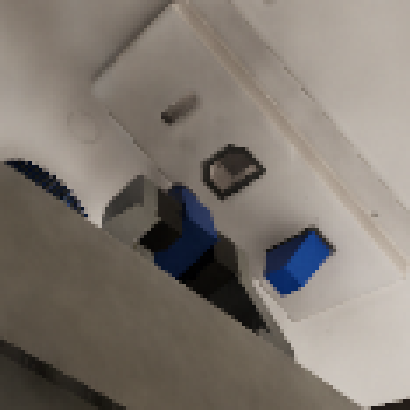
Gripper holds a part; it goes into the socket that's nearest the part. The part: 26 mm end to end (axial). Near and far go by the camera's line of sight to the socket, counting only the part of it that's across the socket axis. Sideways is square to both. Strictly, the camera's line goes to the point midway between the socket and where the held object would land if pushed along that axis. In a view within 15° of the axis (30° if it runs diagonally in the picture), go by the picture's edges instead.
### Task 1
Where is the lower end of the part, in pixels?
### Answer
[169, 204]
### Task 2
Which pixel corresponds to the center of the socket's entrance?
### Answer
[229, 170]
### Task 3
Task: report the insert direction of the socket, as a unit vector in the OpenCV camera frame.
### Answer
[0.45, -0.48, 0.75]
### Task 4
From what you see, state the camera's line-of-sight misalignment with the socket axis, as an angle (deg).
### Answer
39 degrees
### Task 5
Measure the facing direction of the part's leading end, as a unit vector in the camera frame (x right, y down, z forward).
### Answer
[-0.09, -0.45, 0.89]
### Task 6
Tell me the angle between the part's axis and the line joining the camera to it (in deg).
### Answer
32 degrees
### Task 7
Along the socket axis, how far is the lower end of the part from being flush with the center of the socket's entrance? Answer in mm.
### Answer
26 mm
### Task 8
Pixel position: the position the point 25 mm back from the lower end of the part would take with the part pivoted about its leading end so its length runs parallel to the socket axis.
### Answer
[128, 251]
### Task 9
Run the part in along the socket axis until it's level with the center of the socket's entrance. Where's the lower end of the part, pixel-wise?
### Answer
[204, 163]
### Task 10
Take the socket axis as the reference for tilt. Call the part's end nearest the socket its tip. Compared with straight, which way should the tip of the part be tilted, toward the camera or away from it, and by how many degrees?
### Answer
Toward the camera, 22°
